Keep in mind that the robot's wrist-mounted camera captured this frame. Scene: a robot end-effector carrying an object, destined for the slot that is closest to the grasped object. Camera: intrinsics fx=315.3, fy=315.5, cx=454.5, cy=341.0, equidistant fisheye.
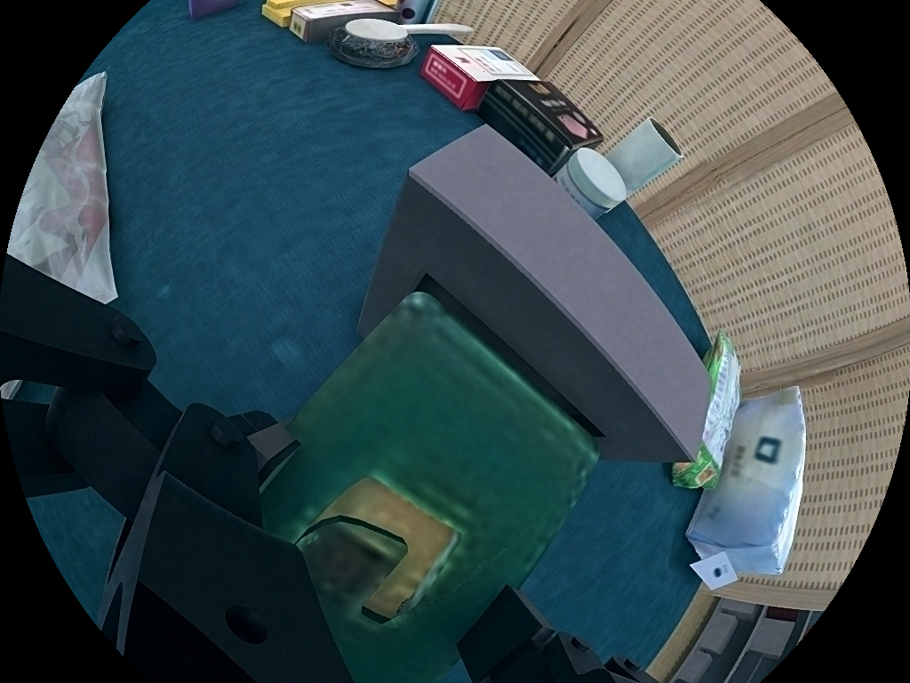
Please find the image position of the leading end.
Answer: (494, 383)

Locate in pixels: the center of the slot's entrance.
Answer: (495, 373)

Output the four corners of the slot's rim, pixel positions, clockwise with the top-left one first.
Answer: (421, 268), (606, 437), (539, 436), (394, 313)

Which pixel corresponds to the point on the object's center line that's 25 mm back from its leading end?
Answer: (449, 452)

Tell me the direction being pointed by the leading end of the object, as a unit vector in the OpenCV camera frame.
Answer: [0.55, -0.73, 0.41]

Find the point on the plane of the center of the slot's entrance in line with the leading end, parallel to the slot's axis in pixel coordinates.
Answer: (501, 373)

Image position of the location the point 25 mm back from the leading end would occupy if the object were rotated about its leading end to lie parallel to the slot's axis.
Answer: (449, 451)

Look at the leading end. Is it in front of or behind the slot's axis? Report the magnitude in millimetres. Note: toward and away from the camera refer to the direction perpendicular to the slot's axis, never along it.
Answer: 2 mm in front

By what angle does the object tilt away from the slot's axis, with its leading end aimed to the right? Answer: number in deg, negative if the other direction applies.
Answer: 0

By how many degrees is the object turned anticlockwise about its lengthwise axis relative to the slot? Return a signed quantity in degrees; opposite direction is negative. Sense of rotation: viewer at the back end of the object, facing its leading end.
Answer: 1

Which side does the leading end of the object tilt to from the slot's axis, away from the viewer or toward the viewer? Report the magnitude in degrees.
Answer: 0°

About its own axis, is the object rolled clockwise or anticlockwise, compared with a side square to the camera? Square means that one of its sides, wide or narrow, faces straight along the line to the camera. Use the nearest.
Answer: Clockwise
